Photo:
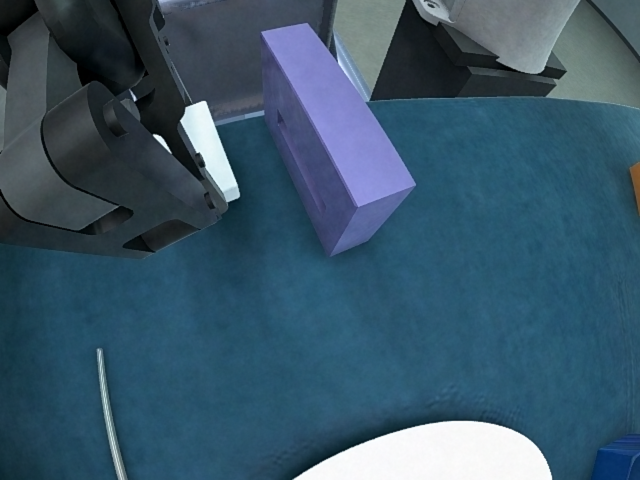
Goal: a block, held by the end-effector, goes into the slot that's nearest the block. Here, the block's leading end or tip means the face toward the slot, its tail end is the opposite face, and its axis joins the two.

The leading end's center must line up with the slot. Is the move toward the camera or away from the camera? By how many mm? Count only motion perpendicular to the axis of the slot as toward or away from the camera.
Toward, 14.3 mm

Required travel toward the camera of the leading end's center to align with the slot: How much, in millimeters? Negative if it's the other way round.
14.3

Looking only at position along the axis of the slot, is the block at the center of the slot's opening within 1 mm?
No

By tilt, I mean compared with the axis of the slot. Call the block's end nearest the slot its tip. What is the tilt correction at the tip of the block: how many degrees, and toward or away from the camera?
2° toward the camera

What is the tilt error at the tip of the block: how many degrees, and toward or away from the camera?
2° away from the camera
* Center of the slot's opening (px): (299, 160)
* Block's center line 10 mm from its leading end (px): (202, 152)
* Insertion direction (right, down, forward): [0.91, -0.37, 0.21]
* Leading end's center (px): (221, 145)
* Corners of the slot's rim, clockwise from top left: (277, 108), (326, 207), (322, 218), (277, 123)
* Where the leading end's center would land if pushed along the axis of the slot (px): (280, 125)
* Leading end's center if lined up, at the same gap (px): (235, 182)
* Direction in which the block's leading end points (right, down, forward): [0.90, -0.37, 0.24]
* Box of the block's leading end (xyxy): [205, 99, 241, 197]
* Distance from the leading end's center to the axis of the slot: 23.7 mm
